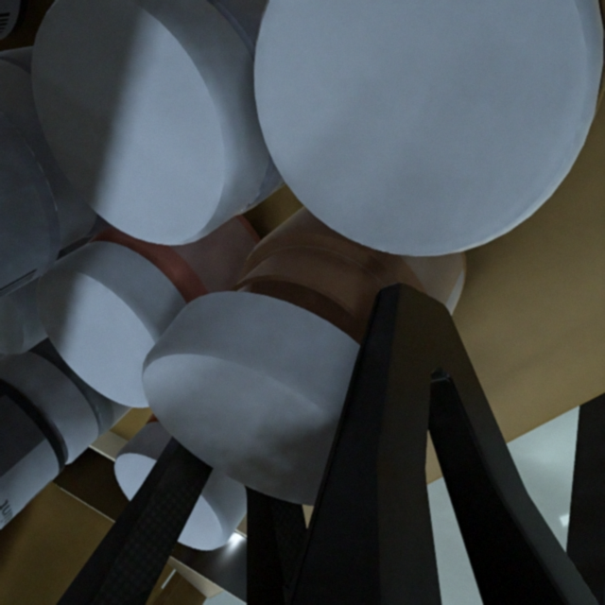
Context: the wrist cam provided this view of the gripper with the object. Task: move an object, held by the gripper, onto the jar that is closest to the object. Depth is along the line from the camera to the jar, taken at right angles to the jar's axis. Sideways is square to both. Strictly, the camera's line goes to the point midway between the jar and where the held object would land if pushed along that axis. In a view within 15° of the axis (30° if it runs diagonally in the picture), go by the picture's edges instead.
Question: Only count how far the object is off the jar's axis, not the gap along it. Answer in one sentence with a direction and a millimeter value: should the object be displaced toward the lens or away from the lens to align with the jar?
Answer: It should be displaced 2.1 mm away from the lens.
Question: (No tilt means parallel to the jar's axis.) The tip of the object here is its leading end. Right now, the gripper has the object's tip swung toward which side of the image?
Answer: Left
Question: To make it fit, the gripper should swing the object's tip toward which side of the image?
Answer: Right
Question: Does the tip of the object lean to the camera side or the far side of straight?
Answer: It leans to the camera side, by 7.3°.
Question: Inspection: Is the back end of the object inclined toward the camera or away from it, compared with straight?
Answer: The back end is inclined 7.3° away from the camera.
